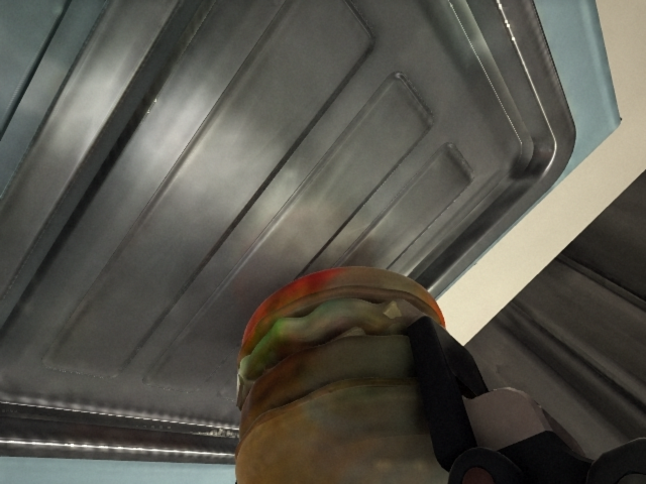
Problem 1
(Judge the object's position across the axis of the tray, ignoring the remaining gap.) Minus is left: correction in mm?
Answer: -12.7 mm
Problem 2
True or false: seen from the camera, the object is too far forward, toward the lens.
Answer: False
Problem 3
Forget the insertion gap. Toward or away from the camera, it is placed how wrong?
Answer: Too far away from the camera
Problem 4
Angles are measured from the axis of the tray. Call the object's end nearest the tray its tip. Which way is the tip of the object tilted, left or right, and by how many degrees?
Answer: Right, 13 degrees
